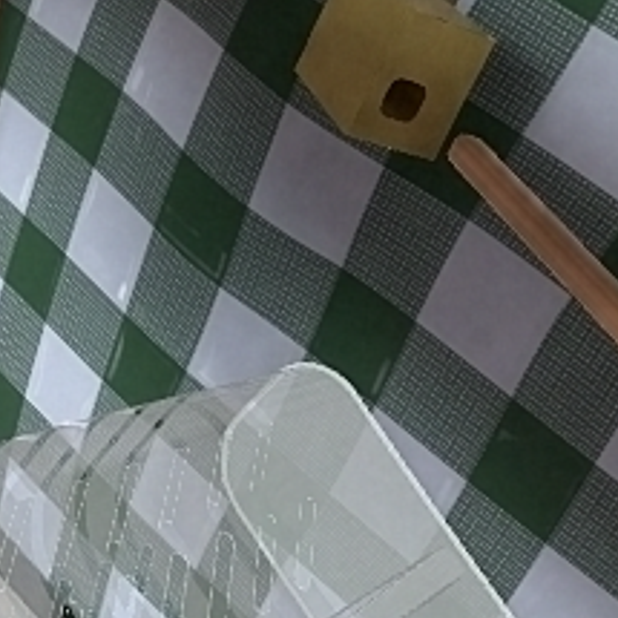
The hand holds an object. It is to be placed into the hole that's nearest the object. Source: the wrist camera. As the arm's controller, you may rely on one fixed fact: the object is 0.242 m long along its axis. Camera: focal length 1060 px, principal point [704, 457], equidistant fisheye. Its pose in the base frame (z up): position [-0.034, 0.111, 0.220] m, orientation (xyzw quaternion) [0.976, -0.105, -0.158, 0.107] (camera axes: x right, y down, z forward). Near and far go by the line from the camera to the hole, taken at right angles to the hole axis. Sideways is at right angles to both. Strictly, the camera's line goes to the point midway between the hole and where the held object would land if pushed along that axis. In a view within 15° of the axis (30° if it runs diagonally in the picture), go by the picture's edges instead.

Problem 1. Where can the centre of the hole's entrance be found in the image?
[403, 100]

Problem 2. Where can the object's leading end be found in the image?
[461, 145]

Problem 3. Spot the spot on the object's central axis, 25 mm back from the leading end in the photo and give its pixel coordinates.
[532, 221]

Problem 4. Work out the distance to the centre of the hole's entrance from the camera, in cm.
22.0 cm

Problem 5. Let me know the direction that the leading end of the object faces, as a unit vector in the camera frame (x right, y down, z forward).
[-0.63, -0.69, 0.36]

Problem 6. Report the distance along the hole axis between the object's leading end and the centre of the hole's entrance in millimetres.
21 mm

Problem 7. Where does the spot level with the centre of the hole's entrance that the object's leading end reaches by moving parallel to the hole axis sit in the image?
[421, 105]

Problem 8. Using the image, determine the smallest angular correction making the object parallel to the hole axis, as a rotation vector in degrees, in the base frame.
[-10, -6, 5]

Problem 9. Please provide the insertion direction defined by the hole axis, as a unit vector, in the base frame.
[-0.60, 0.62, -0.50]

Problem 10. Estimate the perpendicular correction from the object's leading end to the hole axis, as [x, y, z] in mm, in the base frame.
[-1.7, 1.3, 3.7]

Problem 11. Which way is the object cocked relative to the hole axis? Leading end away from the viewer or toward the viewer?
toward

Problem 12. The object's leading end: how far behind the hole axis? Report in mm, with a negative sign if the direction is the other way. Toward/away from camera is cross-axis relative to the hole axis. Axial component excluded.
4

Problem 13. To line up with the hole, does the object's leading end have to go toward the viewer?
yes
